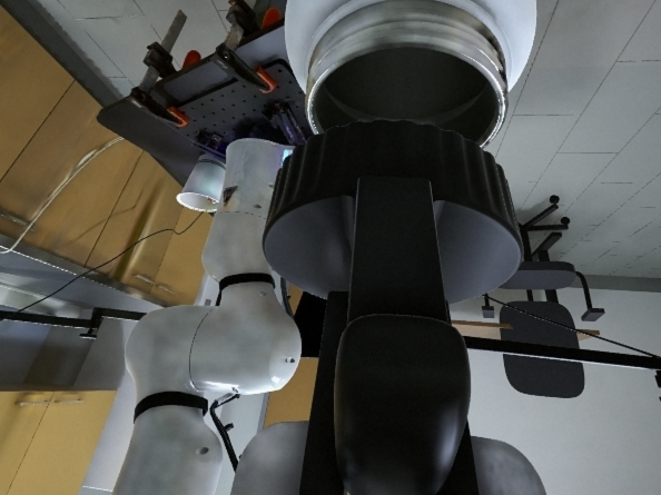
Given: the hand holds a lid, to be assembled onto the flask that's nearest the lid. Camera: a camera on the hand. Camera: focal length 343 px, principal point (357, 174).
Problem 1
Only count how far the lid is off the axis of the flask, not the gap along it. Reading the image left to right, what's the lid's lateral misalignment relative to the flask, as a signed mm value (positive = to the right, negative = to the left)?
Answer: -4 mm

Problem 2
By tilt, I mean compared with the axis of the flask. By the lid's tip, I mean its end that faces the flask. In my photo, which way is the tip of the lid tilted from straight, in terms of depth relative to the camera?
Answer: Away from the camera

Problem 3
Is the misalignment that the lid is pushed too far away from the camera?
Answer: Yes

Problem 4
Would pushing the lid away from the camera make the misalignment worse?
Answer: Yes

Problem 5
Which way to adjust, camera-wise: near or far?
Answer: Near.
